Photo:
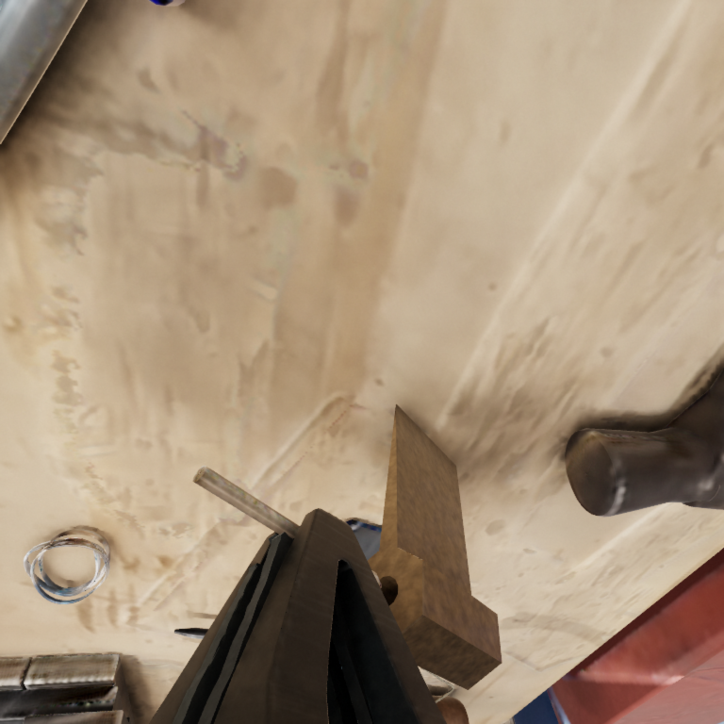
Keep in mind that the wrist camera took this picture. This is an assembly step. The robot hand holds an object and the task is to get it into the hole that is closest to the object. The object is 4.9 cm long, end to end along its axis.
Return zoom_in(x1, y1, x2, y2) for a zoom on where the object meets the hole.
zoom_in(320, 520, 470, 670)
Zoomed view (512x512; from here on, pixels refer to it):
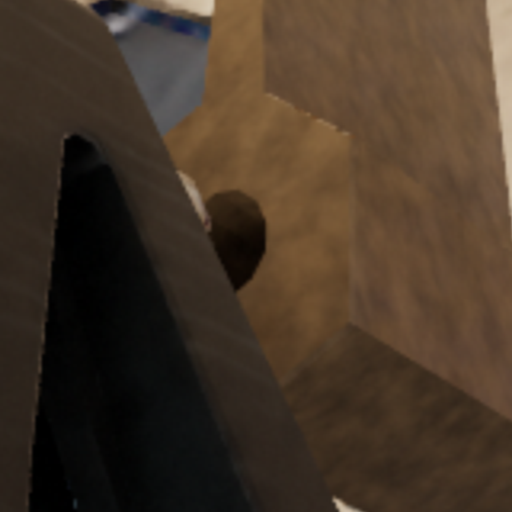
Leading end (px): (203, 227)
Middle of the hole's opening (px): (223, 243)
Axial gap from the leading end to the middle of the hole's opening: 14 mm
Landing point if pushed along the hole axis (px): (317, 297)

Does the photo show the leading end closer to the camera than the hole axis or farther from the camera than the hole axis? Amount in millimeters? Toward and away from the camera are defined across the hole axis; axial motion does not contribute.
9 mm closer

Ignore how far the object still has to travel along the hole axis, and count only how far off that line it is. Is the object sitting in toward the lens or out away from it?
in

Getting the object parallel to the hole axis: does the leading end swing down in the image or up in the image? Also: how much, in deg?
0.5° up

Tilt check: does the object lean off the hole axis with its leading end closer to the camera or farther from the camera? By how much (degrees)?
6.0° closer
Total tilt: 6.0°
